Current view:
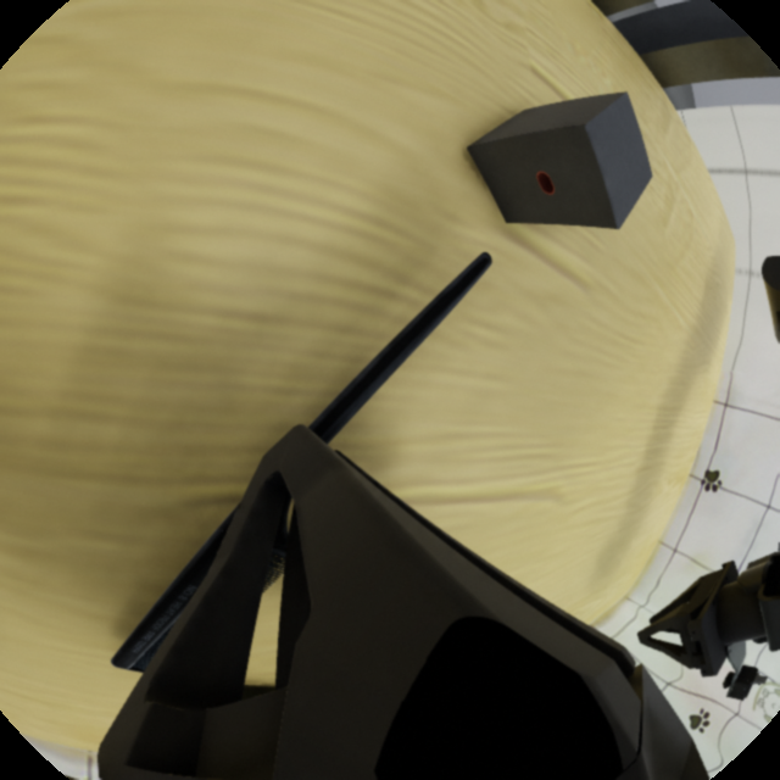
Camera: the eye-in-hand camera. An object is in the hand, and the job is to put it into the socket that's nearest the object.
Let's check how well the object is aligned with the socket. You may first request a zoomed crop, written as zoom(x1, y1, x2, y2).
zoom(380, 160, 610, 390)
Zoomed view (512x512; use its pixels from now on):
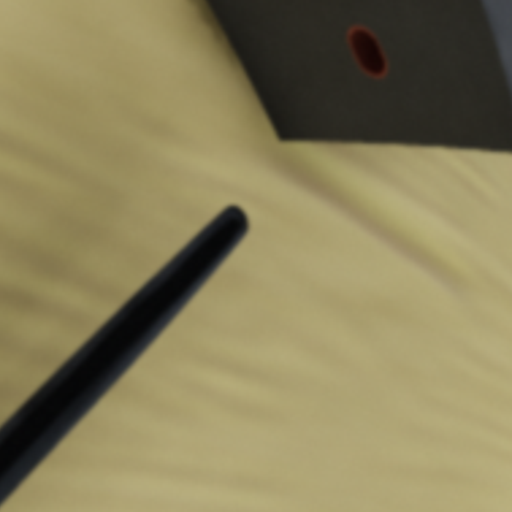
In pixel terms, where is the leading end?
(243, 213)
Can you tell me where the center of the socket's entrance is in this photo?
(367, 52)
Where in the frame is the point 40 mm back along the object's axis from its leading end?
(13, 448)
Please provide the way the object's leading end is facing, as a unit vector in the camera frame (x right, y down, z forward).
[0.69, -0.72, 0.05]
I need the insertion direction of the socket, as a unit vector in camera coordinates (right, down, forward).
[0.67, -0.73, 0.11]
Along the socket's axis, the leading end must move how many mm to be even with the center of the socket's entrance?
34.5 mm
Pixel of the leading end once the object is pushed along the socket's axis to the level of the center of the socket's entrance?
(375, 79)
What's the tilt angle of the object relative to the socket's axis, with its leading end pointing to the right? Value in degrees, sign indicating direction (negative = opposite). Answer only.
1
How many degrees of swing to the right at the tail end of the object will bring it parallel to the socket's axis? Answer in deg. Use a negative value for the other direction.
1
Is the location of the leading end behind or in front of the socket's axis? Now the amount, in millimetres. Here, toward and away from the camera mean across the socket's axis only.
behind, 2.9 mm
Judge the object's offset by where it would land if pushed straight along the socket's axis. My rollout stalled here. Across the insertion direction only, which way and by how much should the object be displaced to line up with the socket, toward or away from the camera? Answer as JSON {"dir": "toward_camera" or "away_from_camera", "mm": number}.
{"dir": "toward_camera", "mm": 2.9}
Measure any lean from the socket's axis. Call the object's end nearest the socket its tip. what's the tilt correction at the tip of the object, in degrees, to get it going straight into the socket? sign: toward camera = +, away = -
-3°
